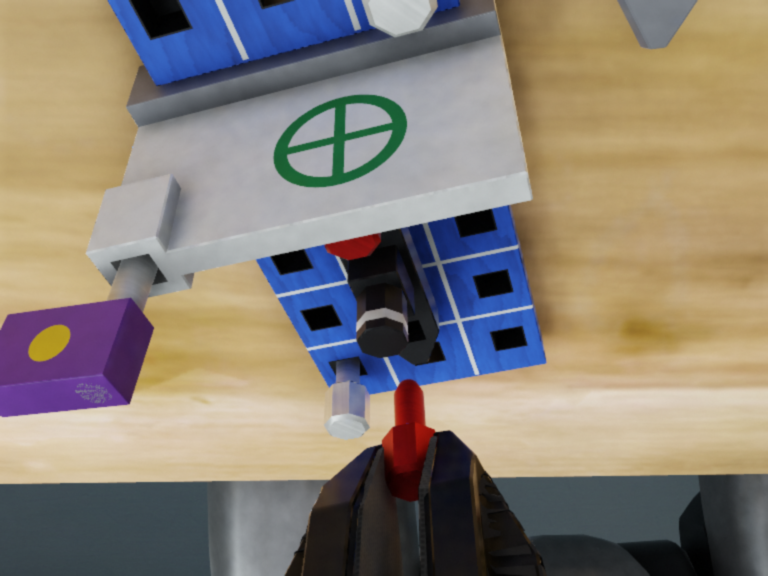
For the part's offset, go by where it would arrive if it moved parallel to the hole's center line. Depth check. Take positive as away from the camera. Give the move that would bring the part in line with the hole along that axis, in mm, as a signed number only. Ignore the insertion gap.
+8

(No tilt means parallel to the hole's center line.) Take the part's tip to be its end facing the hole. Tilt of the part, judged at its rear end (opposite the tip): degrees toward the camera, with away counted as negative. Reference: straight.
9°
